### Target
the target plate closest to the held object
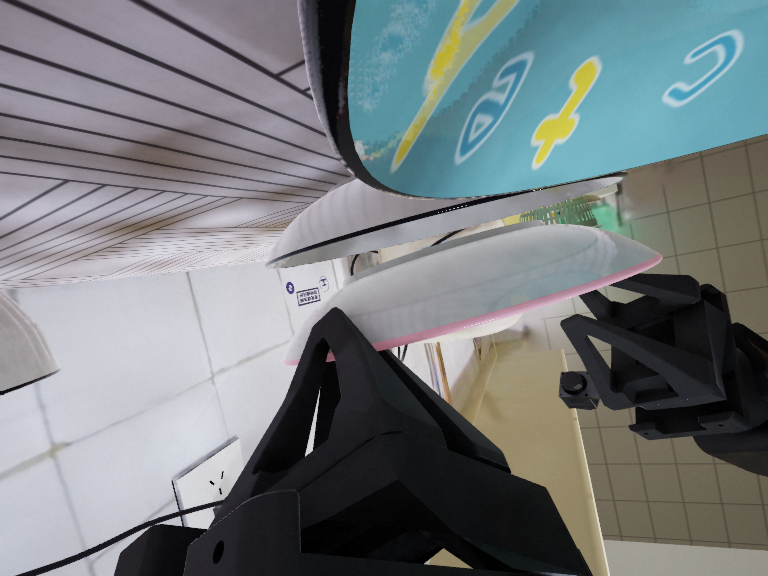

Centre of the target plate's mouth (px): [434, 229]
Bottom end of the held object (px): [438, 255]
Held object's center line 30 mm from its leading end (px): [453, 305]
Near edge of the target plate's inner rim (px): [431, 215]
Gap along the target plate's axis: 15.4 mm
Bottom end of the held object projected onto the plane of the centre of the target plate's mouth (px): [432, 228]
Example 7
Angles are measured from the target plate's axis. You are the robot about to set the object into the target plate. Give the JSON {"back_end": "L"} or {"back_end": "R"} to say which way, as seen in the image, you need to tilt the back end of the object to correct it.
{"back_end": "L"}
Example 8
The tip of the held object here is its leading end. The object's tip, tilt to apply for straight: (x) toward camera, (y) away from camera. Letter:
x
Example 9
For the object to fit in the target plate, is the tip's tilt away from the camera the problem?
Yes
